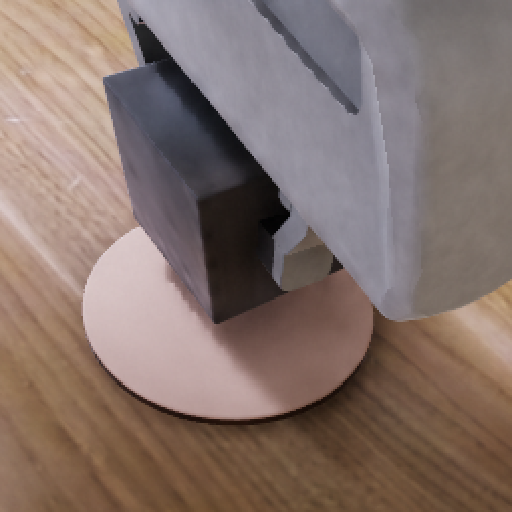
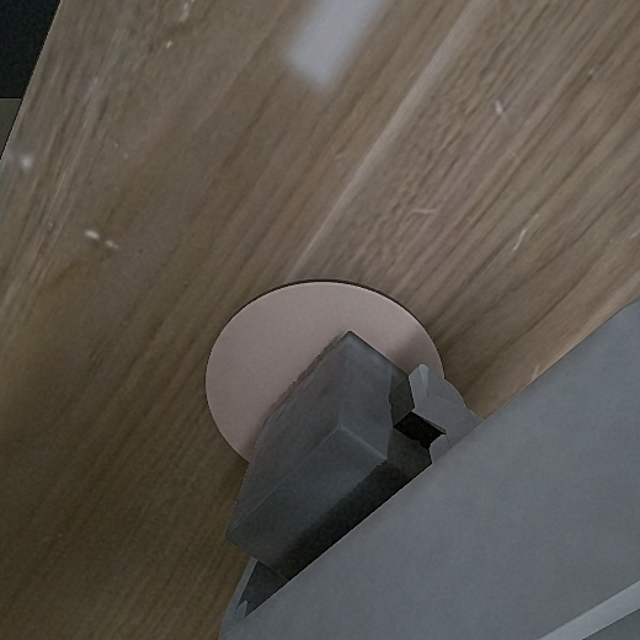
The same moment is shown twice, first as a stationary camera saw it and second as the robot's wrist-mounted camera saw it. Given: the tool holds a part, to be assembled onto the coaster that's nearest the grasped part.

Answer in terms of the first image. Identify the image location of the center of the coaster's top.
(234, 303)

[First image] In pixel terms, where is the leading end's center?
(246, 241)

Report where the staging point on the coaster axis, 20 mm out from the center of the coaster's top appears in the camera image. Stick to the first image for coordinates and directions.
(231, 261)

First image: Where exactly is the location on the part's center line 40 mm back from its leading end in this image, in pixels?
(240, 146)

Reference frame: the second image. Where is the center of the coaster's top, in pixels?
(324, 394)

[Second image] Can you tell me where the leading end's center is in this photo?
(361, 419)

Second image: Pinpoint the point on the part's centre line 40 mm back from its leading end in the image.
(358, 502)

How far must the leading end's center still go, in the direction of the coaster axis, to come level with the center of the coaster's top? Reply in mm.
16.1 mm

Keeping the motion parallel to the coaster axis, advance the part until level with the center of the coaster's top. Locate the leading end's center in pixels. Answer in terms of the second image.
(360, 394)

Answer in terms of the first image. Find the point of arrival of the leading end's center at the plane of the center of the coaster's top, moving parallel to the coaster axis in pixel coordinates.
(248, 275)

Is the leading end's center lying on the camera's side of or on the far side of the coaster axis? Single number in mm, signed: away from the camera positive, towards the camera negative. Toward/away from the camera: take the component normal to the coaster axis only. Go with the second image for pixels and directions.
-0.2

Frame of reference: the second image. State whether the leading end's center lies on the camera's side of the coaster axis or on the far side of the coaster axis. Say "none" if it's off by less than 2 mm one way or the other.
none

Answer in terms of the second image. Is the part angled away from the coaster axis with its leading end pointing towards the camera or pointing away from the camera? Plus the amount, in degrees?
0.0°

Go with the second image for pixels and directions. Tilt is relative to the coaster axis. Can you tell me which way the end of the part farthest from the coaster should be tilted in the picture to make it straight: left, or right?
Right

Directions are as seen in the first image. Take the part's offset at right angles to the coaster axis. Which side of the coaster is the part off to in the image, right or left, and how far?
Right, 5.2 mm

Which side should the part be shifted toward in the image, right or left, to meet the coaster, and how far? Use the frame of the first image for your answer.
Left, 5.2 mm
